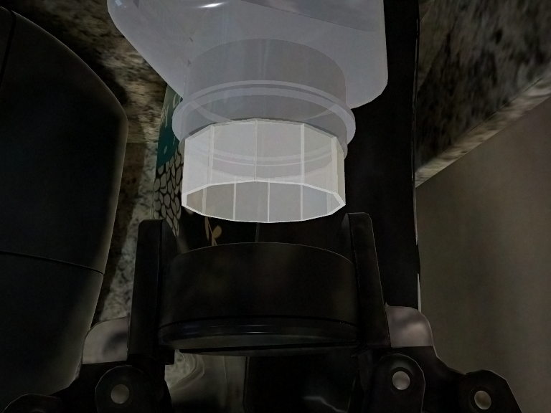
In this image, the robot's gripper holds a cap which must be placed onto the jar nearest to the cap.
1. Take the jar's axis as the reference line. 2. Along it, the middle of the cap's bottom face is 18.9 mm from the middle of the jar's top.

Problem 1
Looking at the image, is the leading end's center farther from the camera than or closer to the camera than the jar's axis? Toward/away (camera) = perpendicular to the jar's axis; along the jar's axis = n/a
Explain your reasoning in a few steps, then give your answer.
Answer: Leading end at (260, 272), jar at (262, 205)
Gap along the axis ≈ 18.9 mm
Pushed straight on, it lands at (261, 207)
Its miss has a component of 2.7 px farther from the camera
Scale that way ≈ 0.86 px/mm
Offset = 2.7 / 0.86 = 3.1 mm
So: farther
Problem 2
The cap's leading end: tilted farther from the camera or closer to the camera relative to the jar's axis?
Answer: farther
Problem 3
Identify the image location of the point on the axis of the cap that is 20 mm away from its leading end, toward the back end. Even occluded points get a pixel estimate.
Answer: (259, 346)
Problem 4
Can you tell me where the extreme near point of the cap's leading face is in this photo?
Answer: (260, 240)
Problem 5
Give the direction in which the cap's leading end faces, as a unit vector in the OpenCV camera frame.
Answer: [-0.01, -0.91, 0.41]
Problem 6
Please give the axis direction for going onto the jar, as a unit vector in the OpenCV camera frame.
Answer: [0.01, -0.97, 0.25]
